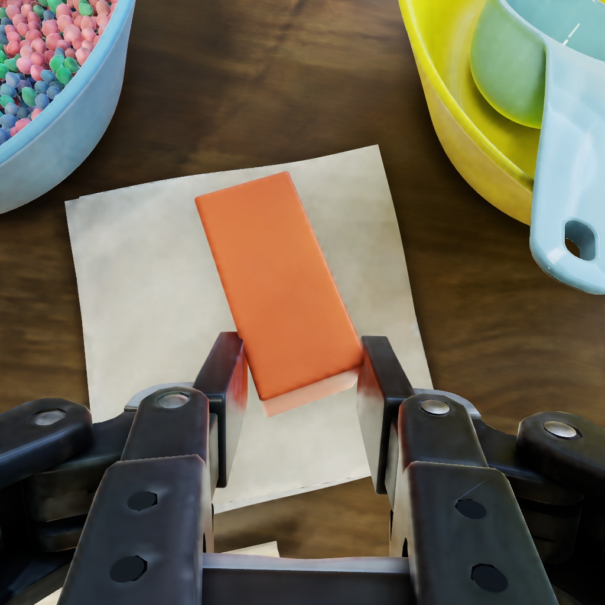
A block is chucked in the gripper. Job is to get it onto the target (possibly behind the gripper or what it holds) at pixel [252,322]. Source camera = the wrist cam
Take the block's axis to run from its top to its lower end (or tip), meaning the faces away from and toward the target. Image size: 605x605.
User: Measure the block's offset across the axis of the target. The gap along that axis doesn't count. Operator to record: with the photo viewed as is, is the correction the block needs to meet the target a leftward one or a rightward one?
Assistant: Leftward
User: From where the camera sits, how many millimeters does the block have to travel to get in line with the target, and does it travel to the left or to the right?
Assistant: 10 mm, to the left
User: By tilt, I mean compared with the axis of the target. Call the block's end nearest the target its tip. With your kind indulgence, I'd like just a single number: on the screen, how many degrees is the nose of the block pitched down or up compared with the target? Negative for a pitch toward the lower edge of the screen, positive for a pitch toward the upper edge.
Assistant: -10°
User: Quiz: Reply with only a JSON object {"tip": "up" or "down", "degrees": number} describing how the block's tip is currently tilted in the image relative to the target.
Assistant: {"tip": "down", "degrees": 10}
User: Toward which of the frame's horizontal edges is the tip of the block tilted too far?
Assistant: Toward the bottom edge
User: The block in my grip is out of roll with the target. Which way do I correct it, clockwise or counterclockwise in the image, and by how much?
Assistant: Clockwise, by 9°.
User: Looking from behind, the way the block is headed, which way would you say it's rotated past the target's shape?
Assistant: Counterclockwise.
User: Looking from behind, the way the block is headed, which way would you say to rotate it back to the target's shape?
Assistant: Clockwise.
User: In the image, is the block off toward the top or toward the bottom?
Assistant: Bottom
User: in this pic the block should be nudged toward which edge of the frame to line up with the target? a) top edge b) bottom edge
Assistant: a
